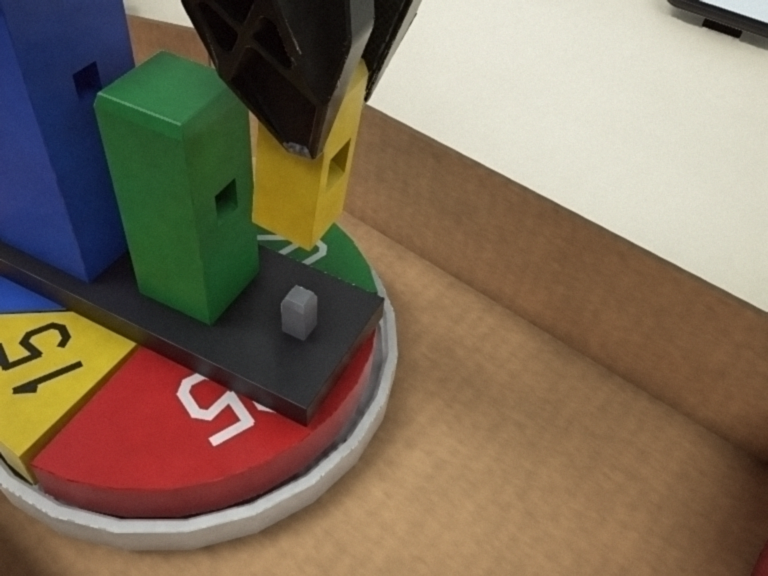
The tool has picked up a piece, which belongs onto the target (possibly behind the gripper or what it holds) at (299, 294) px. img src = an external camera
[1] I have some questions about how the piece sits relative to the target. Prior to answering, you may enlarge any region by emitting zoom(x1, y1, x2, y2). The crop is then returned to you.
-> zoom(200, 110, 420, 330)
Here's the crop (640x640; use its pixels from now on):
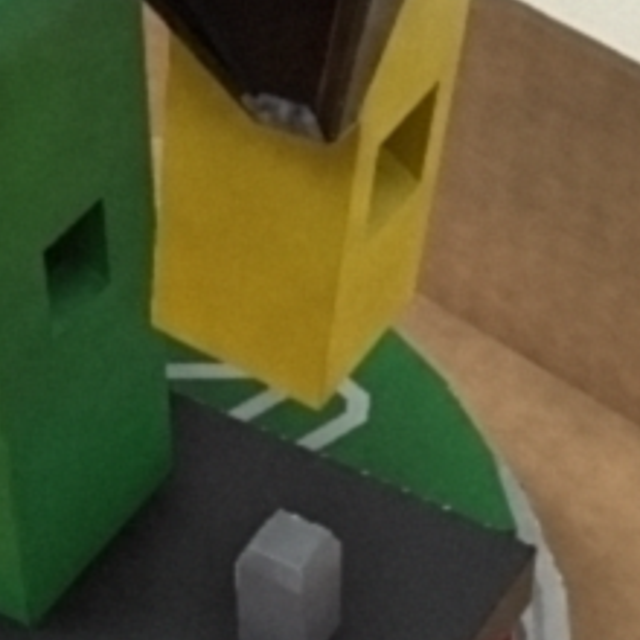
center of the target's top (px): (288, 537)
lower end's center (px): (284, 312)
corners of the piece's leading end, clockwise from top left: (252, 217), (414, 297), (318, 413), (149, 326)
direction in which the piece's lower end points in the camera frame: [-0.18, 0.62, 0.77]
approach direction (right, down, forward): [-0.08, 0.68, 0.73]
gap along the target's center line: 25.4 mm
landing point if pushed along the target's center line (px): (286, 545)
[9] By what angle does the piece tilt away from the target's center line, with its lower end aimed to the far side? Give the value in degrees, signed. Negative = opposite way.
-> 4
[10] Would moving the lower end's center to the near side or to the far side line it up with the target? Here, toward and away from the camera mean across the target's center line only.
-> far side
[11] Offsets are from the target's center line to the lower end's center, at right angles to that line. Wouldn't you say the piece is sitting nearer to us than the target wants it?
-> Yes
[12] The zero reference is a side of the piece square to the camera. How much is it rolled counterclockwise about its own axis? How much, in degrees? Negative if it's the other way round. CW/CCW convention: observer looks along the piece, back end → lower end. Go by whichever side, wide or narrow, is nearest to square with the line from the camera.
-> -26
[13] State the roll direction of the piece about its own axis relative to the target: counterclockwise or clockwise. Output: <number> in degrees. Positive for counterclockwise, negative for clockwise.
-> 1
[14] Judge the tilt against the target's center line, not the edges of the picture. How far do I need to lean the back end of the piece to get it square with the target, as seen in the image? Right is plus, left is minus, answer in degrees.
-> -5°
